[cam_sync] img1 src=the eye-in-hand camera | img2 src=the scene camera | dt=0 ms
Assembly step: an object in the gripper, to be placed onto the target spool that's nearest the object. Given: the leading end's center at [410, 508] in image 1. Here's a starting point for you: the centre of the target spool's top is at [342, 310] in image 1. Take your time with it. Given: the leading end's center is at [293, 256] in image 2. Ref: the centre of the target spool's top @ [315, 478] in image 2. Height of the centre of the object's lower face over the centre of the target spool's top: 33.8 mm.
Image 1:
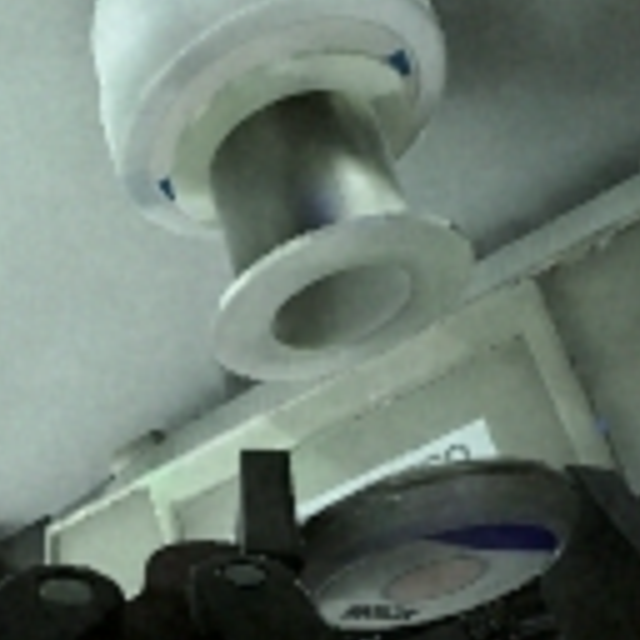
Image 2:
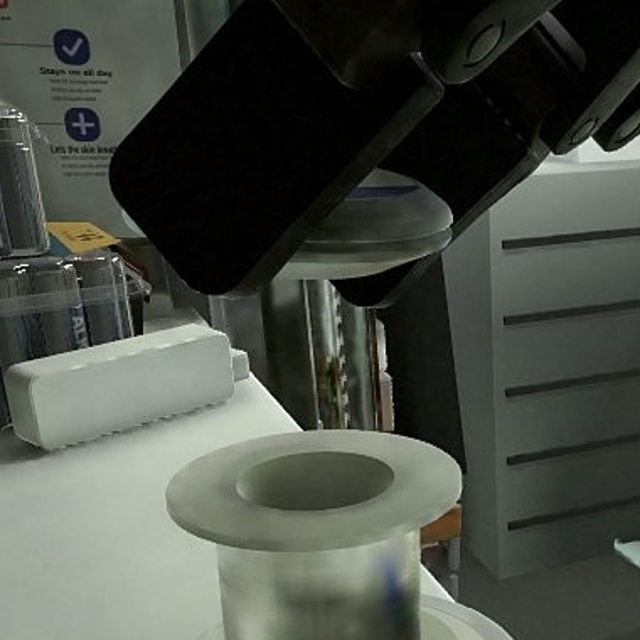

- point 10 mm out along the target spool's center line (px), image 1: [361, 365]
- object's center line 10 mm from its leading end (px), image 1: [431, 571]
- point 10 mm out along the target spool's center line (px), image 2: [309, 416]
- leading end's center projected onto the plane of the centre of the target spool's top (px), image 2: [314, 478]
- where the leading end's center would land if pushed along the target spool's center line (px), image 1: [343, 310]
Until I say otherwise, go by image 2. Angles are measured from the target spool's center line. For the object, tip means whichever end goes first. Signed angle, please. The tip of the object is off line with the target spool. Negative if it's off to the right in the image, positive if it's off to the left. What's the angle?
5°
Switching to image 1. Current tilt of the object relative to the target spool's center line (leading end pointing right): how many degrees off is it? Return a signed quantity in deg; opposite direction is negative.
0
